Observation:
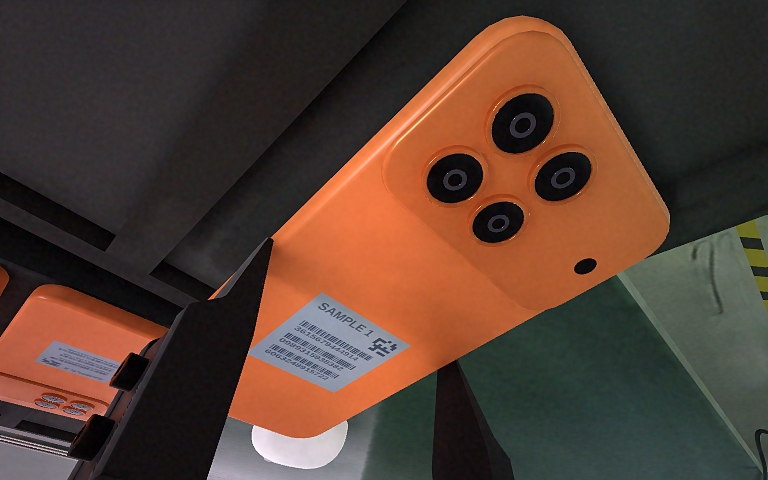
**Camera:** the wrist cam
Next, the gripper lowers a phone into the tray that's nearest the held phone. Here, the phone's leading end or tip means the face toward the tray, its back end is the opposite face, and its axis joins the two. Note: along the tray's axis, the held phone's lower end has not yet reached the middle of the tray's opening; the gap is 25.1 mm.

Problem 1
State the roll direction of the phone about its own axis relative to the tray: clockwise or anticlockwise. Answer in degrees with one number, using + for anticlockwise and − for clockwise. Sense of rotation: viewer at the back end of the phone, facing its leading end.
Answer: 1
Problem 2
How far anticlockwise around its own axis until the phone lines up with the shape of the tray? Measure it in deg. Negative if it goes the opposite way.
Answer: -1
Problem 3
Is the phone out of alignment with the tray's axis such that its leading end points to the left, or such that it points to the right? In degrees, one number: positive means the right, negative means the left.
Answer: -7
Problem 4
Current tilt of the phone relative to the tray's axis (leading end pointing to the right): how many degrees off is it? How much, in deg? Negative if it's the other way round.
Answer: -7
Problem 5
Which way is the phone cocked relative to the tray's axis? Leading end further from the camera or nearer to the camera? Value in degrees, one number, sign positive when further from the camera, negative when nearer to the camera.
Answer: 9
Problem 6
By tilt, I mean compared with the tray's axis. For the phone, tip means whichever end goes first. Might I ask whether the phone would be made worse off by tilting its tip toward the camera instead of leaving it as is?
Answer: No
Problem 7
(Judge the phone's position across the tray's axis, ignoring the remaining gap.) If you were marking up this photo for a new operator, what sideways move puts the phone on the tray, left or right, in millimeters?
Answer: Right, 6 mm
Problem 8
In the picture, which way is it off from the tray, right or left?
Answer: left
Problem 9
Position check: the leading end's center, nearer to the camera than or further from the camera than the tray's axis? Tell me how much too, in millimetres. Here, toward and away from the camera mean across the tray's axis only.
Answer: further, 11 mm
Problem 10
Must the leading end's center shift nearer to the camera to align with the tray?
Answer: yes
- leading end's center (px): (369, 298)
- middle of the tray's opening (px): (395, 224)
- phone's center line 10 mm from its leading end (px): (370, 322)
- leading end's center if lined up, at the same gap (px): (389, 280)
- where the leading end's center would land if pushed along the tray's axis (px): (377, 242)
